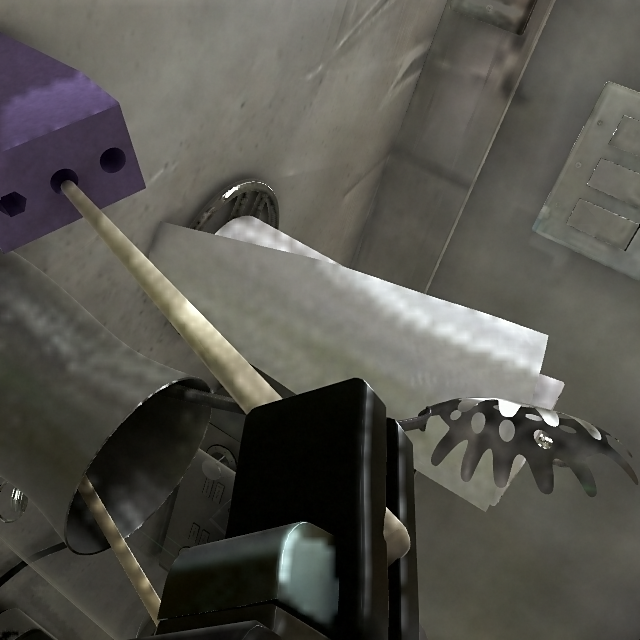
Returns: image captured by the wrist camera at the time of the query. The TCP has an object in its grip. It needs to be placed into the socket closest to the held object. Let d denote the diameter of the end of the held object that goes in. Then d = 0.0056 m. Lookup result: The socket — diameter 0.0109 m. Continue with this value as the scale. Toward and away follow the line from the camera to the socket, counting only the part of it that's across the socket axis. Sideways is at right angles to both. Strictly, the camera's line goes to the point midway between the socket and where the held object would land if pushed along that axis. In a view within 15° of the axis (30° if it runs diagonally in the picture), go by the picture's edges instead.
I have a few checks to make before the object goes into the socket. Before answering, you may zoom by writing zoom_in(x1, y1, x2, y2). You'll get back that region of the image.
zoom_in(30, 140, 130, 240)
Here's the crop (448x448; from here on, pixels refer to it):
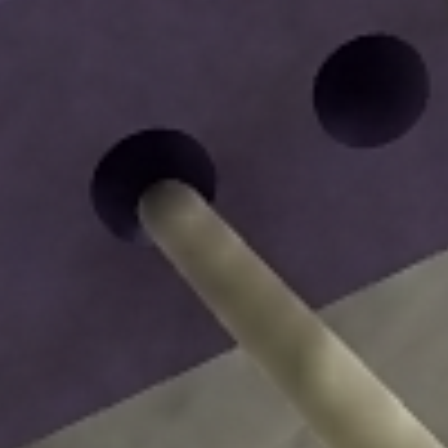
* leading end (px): (167, 207)
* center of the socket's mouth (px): (154, 187)
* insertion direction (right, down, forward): [-0.61, -0.55, 0.57]
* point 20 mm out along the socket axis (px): (248, 289)
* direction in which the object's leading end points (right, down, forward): [-0.49, -0.37, 0.79]
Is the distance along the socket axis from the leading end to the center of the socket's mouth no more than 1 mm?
yes
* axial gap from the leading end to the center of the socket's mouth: 1 mm
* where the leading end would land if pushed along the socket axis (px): (163, 203)
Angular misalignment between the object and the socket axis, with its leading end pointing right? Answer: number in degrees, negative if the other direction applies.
0
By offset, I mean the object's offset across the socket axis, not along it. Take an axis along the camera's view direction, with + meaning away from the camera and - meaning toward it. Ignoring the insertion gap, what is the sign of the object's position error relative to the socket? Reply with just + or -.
+
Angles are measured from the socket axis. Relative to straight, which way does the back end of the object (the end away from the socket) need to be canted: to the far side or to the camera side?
Far side
